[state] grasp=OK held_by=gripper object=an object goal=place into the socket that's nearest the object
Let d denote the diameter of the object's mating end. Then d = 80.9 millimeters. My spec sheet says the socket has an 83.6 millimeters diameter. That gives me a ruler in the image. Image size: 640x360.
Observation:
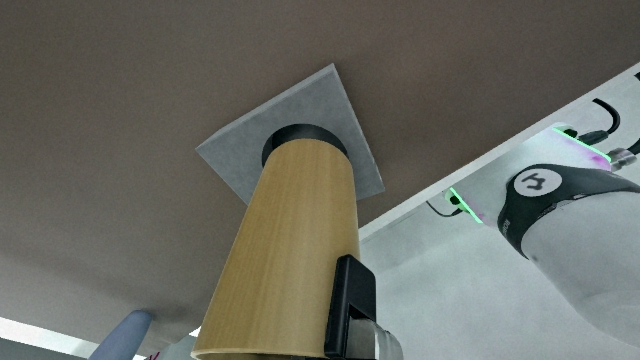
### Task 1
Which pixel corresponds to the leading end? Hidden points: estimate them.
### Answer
(309, 175)
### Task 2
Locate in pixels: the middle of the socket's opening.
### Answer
(305, 166)
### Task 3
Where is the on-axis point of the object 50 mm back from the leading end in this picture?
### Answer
(303, 218)
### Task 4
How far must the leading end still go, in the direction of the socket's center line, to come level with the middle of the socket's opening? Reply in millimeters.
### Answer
6.6 mm
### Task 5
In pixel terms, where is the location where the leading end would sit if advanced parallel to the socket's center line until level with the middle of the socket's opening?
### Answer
(309, 171)
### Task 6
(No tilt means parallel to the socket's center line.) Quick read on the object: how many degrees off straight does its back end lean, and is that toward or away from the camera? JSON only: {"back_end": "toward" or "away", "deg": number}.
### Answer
{"back_end": "away", "deg": 7.5}
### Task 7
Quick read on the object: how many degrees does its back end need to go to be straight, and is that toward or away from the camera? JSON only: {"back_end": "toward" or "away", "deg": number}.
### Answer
{"back_end": "toward", "deg": 7.5}
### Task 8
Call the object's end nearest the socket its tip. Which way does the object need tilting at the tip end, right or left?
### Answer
Right
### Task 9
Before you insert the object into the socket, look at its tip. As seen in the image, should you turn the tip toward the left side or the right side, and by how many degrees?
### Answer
The right side, 1.9 degrees
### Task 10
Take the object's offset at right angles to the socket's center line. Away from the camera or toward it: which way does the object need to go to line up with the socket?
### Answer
toward
